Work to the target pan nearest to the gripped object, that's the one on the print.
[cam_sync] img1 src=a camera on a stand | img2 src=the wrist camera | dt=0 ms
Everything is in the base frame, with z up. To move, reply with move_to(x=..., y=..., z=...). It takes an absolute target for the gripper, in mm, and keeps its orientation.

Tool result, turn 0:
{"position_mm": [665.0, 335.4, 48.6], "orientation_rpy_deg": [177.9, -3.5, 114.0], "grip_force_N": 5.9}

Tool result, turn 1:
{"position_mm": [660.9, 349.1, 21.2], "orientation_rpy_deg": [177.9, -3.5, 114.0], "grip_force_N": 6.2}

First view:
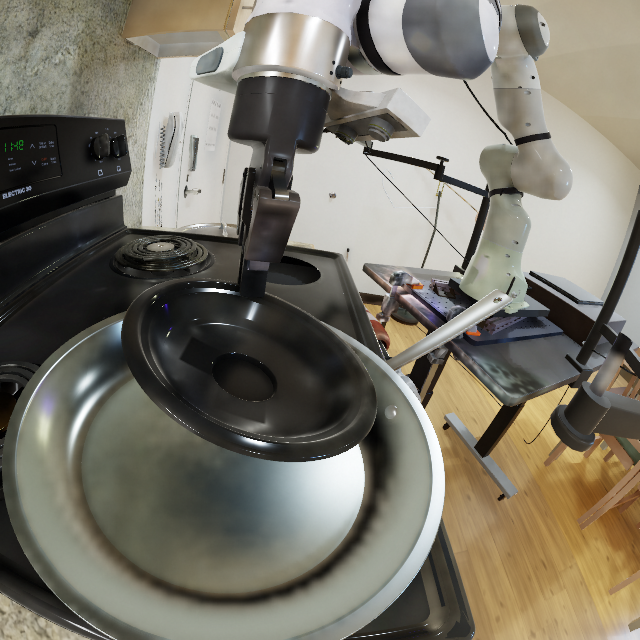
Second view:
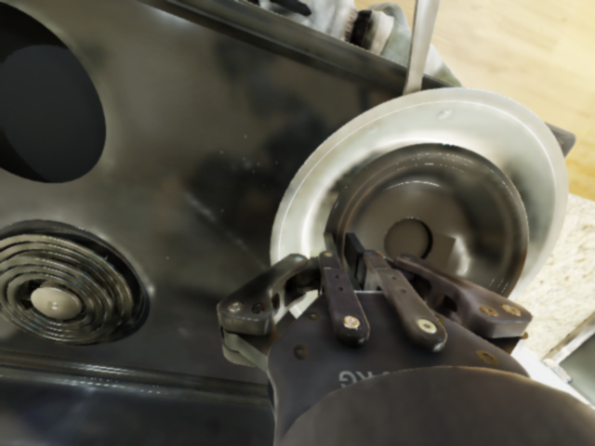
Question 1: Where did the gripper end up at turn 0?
[665.0, 335.4, 48.6]
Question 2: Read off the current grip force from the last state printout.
6.2 N
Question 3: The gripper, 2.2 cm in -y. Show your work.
Now at [660.9, 349.1, 21.2]
Move by [0.0, -22.0, 0.0]
x: 660.9 + 0.0 = 660.9
y: 349.1 - 22.0 = 327.1
z: 21.2 + 0.0 = 21.2
Answer: move_to(x=660.9, y=327.1, z=21.2)
